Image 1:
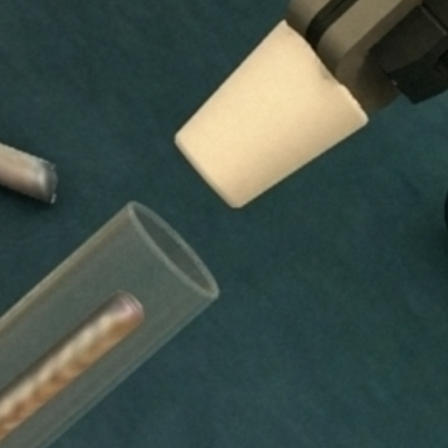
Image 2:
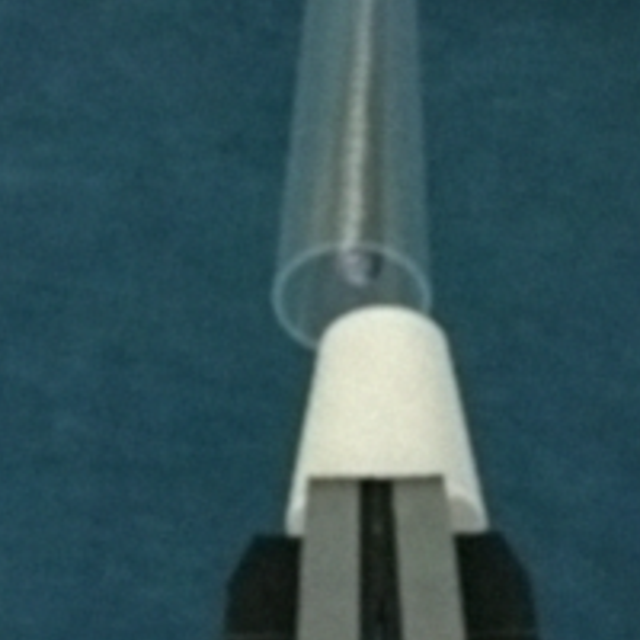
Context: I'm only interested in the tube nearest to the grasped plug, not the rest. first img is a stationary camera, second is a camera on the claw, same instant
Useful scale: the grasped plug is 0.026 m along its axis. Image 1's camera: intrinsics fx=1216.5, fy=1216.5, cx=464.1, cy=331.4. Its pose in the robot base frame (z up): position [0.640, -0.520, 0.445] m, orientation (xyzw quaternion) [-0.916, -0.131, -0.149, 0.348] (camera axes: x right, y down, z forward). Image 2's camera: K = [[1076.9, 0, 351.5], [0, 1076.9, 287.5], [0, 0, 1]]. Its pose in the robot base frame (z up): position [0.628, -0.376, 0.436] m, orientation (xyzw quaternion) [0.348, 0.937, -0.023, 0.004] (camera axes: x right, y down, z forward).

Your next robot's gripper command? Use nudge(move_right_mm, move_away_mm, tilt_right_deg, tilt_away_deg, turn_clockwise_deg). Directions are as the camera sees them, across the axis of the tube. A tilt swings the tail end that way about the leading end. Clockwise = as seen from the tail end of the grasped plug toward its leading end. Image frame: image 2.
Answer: nudge(-4.0, 4.4, 0, -4, 0)

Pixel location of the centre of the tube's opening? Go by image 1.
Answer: (175, 248)

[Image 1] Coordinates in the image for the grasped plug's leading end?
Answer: (204, 174)

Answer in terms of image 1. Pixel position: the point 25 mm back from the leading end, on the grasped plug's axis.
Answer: (322, 74)

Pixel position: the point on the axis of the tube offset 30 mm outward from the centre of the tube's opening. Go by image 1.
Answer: (310, 127)

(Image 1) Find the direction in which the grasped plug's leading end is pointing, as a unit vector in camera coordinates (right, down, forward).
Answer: [-0.76, 0.65, 0.00]

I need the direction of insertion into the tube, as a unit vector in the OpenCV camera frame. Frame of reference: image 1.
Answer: [-0.75, 0.66, 0.07]

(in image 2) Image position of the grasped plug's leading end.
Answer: (383, 345)

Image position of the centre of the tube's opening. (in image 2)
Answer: (351, 303)

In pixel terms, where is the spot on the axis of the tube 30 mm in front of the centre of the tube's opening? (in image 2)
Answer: (347, 485)

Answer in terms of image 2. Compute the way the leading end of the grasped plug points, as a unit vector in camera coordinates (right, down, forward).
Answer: [0.01, -0.72, 0.69]

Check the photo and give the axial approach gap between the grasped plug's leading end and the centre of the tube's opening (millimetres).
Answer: 12 mm

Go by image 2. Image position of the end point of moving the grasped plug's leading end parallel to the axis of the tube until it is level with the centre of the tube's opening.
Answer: (382, 279)

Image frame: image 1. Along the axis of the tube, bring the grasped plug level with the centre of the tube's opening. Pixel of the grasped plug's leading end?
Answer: (149, 224)
